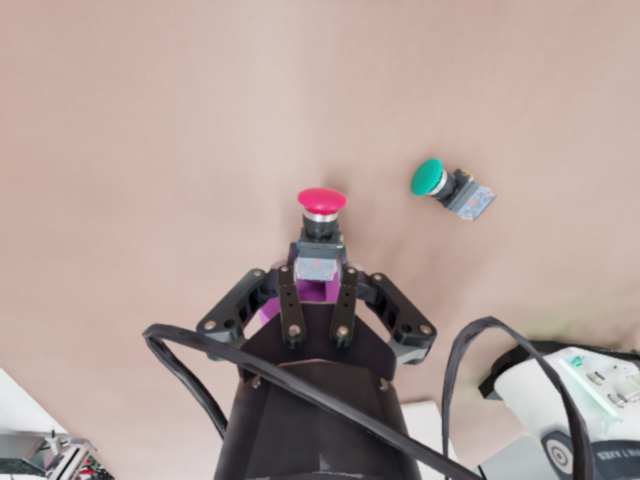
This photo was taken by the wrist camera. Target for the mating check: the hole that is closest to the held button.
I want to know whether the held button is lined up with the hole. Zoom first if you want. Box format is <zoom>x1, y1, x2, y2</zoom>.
<zoom>180, 130, 410, 360</zoom>
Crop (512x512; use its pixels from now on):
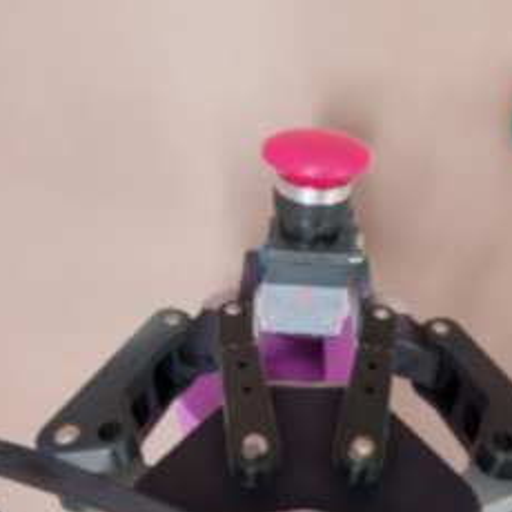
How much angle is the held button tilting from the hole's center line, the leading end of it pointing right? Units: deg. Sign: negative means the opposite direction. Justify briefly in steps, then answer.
Leading end at (299, 316)
50 mm back along its center line: (310, 214)
If it were straight, that would be at (311, 214)
The difference has a component of 1.2 px left
At about 2.62 px/mm, that's 1.2 / 2.62 = 0.5 mm
Its rear end leans asin(0.5 / 50) = 1° that way, so its leading end points right
So: 1
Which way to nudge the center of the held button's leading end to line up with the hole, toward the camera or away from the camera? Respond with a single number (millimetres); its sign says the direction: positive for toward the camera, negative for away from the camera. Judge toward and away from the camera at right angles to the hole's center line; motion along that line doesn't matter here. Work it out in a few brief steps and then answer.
Leading end at (299, 316), hole at (284, 357)
Gap along the axis ≈ 33.9 mm
Pushed straight in, it lands at (293, 373)
Its miss has a component of 14.5 px toward the camera
Scale that way ≈ 1.52 px/mm
Offset = 14.5 / 1.52 = 9.5 mm
So: -9.5
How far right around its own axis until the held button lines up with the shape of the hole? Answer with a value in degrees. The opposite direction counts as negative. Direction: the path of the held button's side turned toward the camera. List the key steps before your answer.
Across its leading end, its midline runs from (262, 314) to (336, 318)
Matched to the hole, that would run from (262, 314) to (336, 319)
So it's rolled about 1° right
So: -1
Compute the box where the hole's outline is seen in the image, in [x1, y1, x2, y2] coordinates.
[240, 333, 326, 384]
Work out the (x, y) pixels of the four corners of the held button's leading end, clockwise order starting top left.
(264, 295), (334, 299), (338, 340), (260, 336)
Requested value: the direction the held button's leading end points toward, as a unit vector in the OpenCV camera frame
[-0.09, 0.86, 0.51]
